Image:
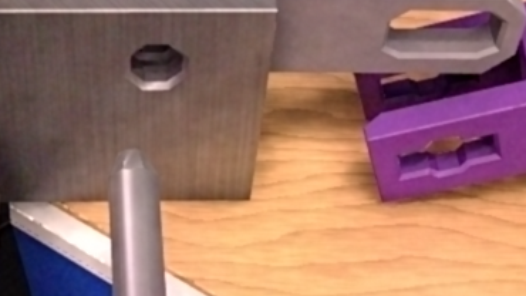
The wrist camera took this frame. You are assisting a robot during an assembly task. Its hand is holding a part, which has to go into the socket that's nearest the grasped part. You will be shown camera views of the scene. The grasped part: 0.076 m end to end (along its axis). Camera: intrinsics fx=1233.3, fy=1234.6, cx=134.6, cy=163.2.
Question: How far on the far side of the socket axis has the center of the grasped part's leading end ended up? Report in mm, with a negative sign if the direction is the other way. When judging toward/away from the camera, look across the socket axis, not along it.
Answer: -3.1
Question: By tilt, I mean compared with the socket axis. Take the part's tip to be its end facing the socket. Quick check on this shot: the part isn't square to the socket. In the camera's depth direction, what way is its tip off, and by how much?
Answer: Toward the camera, 10°
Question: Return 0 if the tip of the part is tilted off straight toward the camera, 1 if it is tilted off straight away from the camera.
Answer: 0
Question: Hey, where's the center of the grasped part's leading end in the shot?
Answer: (131, 154)
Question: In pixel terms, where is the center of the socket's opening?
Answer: (157, 67)
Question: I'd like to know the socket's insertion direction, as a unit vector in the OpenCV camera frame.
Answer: [-0.02, -0.76, 0.65]
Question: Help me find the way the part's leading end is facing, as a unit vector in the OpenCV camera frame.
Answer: [-0.05, -0.86, 0.51]
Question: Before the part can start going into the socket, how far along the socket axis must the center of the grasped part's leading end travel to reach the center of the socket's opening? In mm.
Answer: 22.7 mm
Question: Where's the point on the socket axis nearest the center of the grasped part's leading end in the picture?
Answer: (161, 165)
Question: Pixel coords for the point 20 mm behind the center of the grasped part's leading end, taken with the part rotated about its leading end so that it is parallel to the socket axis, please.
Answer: (133, 254)
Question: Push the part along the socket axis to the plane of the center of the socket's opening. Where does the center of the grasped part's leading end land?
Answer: (128, 55)
